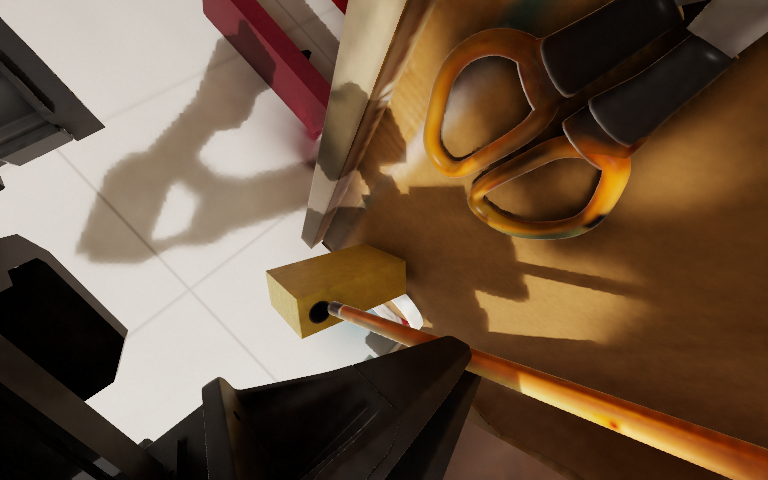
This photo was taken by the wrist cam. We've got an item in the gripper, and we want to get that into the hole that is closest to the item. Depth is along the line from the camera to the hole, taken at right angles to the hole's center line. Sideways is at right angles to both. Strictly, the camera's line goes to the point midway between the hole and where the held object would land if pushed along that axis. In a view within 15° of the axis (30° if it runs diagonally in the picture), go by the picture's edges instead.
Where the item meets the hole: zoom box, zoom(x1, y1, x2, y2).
zoom(300, 250, 400, 350)
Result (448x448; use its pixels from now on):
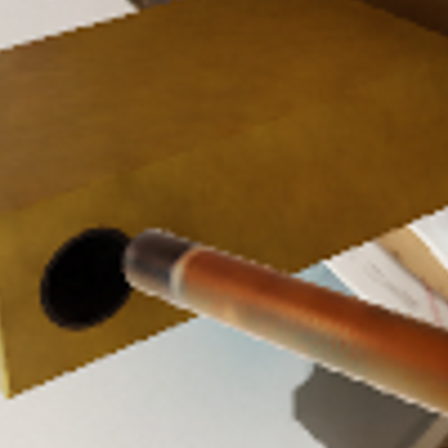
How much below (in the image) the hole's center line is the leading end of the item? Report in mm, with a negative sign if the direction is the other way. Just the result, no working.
-6.2
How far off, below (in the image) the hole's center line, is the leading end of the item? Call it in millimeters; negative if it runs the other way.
-6.2
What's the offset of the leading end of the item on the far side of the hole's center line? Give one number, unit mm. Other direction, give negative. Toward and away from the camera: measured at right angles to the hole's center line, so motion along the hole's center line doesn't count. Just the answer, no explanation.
-7.7
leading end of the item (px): (142, 256)
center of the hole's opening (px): (91, 278)
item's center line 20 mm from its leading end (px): (235, 291)
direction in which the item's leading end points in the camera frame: [-0.66, -0.04, 0.75]
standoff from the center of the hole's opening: 14.8 mm
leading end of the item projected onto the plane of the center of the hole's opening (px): (87, 212)
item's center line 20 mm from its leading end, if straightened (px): (228, 325)
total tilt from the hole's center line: 11°
